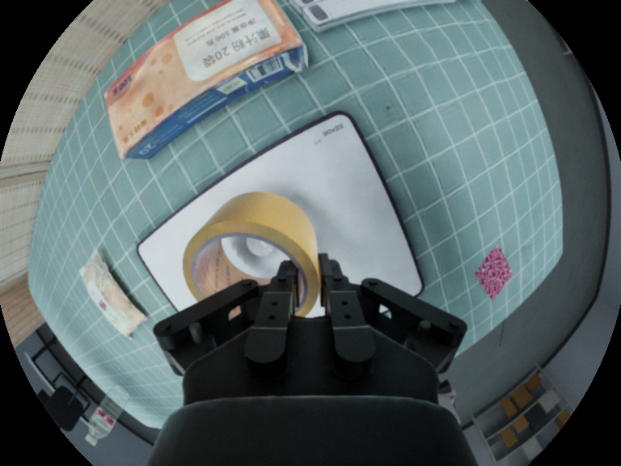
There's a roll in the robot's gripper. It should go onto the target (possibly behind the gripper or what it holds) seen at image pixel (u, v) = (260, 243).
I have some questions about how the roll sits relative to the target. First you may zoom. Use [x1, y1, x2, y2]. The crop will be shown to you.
[190, 120, 380, 310]
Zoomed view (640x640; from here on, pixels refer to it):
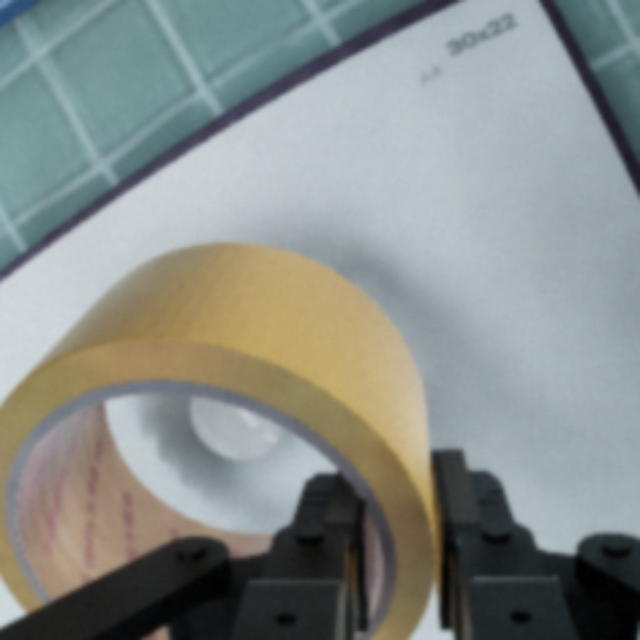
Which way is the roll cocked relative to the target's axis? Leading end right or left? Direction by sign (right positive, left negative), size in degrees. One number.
-1
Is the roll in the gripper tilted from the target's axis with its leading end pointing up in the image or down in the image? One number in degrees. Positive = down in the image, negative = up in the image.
-11
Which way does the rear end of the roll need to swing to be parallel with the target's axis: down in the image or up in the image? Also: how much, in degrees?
11 deg up
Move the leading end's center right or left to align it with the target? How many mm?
6.0 mm left
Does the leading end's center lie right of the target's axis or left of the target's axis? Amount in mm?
6.0 mm right
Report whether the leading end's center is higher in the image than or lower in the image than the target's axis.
Higher
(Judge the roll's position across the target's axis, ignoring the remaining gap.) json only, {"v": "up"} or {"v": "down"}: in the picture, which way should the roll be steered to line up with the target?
{"v": "down"}
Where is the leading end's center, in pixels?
(241, 419)
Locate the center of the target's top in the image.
(235, 416)
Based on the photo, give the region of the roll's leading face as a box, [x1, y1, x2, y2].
[70, 241, 426, 560]
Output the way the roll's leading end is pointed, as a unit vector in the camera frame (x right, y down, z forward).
[-0.01, -0.45, 0.89]
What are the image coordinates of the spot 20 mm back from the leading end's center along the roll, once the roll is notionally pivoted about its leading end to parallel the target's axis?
(223, 447)
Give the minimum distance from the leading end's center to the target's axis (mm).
8.0
